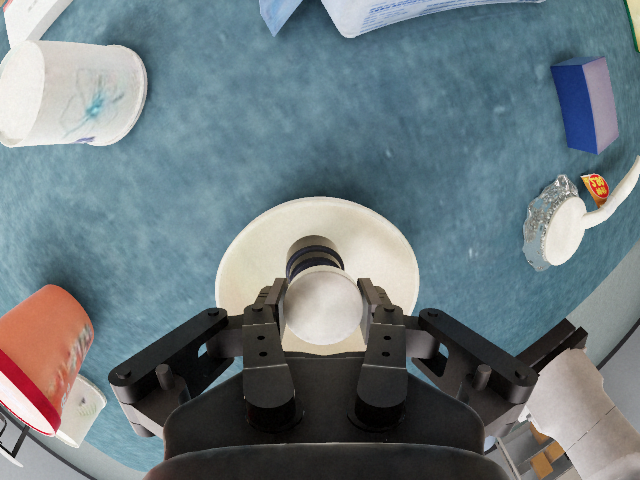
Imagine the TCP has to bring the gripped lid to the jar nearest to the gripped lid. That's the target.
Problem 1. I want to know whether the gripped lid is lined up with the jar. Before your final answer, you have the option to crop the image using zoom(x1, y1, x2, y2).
zoom(210, 190, 390, 370)
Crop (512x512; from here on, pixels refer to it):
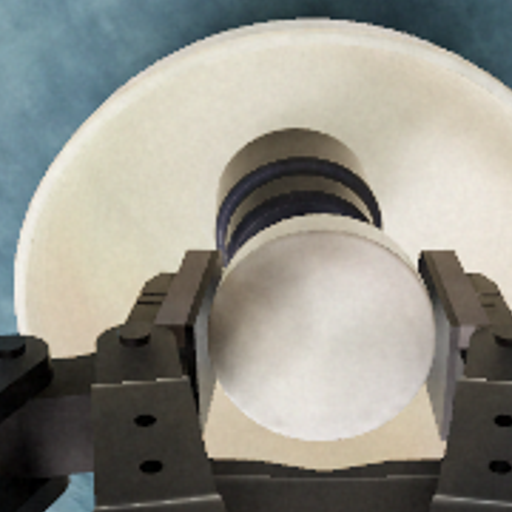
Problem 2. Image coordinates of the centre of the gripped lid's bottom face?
x=321, y=317
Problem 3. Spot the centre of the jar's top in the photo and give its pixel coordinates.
x=304, y=263
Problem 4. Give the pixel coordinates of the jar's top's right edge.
x=380, y=250
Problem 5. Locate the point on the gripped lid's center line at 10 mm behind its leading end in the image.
x=321, y=336
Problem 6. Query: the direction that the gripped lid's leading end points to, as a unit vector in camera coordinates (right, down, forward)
[0.00, -0.14, 0.99]
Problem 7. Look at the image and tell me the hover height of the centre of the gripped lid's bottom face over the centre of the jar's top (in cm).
2.8 cm
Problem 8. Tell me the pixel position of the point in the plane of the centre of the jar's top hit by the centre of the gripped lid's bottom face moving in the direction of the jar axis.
x=307, y=240
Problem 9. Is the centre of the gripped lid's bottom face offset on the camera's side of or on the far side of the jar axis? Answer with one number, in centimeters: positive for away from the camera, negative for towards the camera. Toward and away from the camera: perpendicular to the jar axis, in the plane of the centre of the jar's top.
-0.6
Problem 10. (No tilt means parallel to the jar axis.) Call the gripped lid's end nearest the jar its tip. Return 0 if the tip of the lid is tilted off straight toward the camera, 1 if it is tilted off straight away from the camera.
1
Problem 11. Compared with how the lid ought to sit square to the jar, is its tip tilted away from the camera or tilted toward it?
Away from the camera
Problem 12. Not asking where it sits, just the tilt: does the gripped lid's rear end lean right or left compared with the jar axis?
Left
